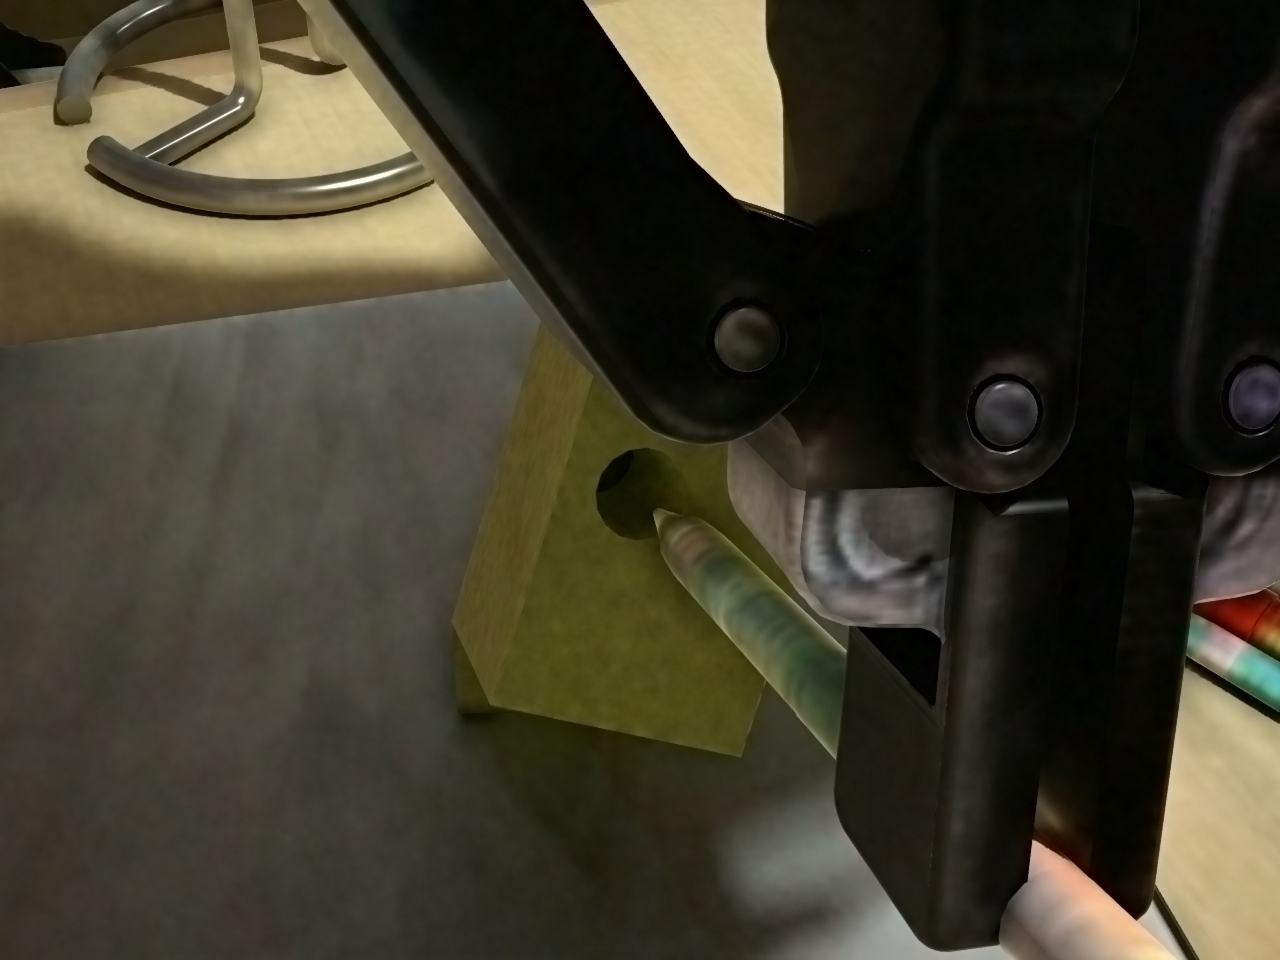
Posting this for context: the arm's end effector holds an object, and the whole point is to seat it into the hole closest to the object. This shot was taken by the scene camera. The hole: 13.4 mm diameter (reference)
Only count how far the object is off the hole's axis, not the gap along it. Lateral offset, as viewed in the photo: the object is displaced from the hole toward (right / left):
Right
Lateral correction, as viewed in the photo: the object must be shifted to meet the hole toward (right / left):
Left
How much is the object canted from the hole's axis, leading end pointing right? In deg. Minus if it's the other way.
0
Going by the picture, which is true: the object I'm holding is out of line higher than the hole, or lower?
lower
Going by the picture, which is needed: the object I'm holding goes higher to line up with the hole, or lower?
higher
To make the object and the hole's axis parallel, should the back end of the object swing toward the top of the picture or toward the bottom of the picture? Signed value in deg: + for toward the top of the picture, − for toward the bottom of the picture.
3
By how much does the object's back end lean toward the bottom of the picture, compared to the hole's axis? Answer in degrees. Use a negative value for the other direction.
3
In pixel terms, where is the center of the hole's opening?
(641, 494)
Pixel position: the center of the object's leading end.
(657, 512)
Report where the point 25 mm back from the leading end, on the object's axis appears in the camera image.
(709, 566)
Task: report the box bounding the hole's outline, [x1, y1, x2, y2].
[595, 447, 687, 540]
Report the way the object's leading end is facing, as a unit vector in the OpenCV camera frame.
[-0.26, -0.26, 0.93]
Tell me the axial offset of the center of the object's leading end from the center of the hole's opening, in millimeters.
0.1
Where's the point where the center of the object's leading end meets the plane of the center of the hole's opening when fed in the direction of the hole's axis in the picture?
(657, 512)
